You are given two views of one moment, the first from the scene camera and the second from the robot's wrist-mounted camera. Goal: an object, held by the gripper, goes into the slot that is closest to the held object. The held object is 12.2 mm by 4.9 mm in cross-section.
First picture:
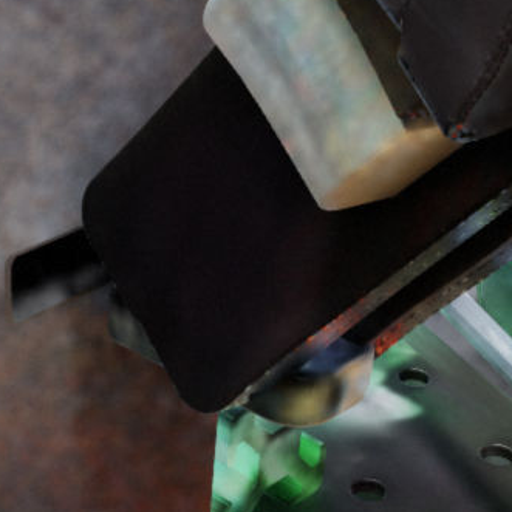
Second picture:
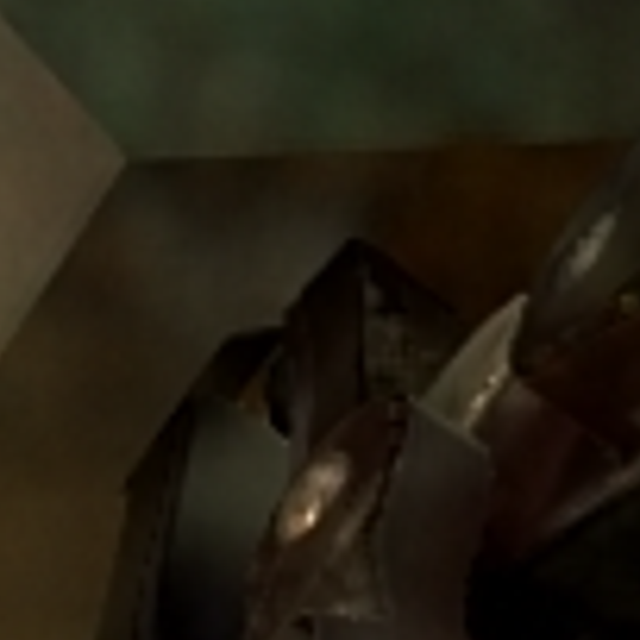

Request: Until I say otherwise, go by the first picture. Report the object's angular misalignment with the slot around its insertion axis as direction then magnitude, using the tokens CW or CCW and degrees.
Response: CW 2.5
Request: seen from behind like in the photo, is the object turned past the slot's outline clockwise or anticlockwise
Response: clockwise
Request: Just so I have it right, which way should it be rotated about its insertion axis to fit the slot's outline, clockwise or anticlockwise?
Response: Anticlockwise
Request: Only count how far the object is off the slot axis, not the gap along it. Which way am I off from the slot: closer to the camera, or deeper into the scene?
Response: Deeper into the scene.
